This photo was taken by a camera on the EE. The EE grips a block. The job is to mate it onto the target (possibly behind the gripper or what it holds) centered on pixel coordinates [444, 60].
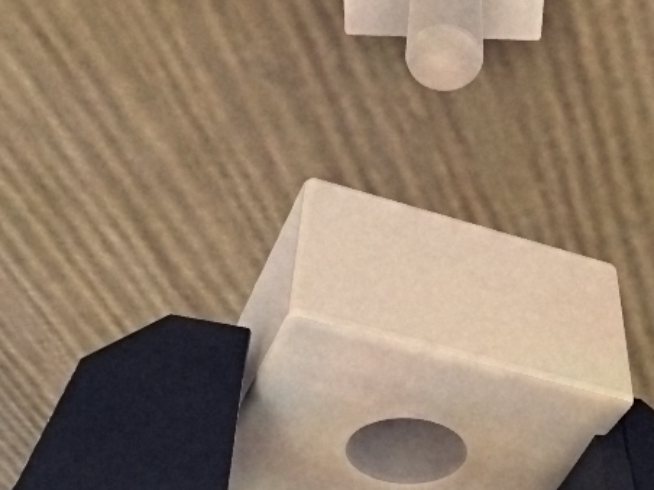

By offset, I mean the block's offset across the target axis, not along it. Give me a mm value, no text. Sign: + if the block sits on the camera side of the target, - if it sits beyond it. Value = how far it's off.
-8
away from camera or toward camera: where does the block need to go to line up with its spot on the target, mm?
toward camera, 8 mm
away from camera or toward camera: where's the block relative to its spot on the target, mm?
away from camera, 8 mm
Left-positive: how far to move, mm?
-3 mm
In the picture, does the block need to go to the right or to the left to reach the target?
It needs to go to the right.
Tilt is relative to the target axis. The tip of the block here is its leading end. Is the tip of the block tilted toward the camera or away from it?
toward
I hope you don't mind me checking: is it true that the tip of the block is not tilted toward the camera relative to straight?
No
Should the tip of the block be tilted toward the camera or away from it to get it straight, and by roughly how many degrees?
Away from the camera, 10°
